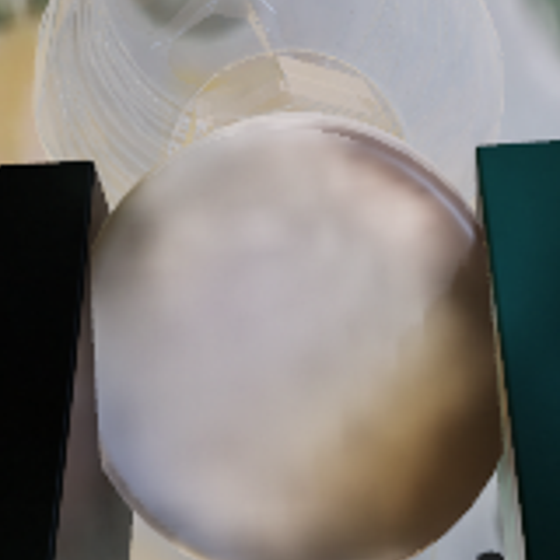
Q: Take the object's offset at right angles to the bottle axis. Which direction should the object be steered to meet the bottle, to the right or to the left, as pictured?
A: It should be steered to the right.
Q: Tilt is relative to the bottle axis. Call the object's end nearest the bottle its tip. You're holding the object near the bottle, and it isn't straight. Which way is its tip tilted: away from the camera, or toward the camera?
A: away
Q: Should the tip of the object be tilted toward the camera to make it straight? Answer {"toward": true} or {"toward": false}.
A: {"toward": true}
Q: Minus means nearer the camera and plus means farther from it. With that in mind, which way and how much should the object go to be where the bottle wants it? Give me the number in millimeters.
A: +0.8 mm
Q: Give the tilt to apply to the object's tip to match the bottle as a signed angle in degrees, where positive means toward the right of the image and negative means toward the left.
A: -5°
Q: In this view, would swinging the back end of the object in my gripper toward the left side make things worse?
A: Yes
